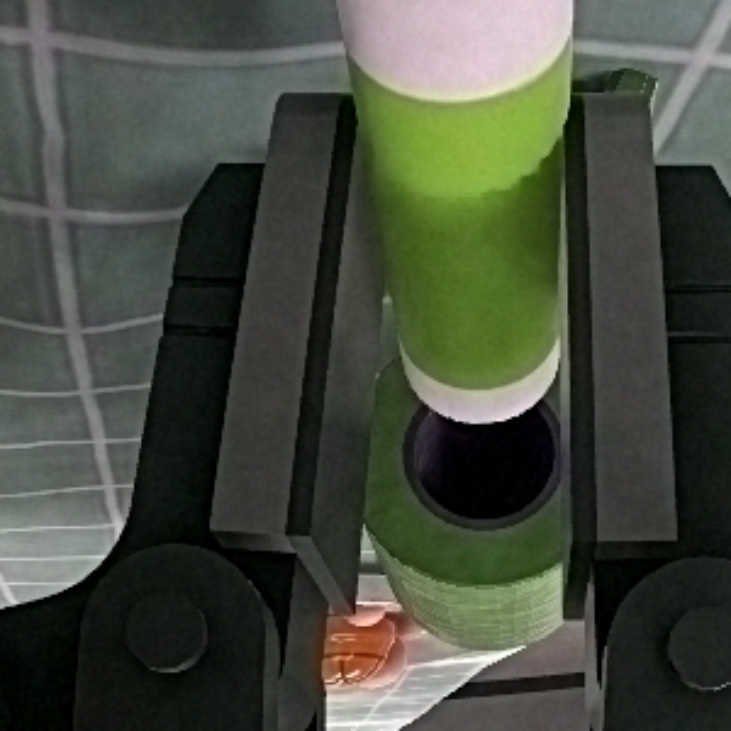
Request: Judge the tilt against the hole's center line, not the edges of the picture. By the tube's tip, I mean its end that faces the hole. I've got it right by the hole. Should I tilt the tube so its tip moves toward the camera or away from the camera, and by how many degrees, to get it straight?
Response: Tip away from the camera, 5°
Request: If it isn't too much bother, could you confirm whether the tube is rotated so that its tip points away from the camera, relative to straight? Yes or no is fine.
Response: No
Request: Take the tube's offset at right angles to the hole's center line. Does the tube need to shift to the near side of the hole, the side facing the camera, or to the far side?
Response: near
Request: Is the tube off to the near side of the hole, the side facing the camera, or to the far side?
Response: far
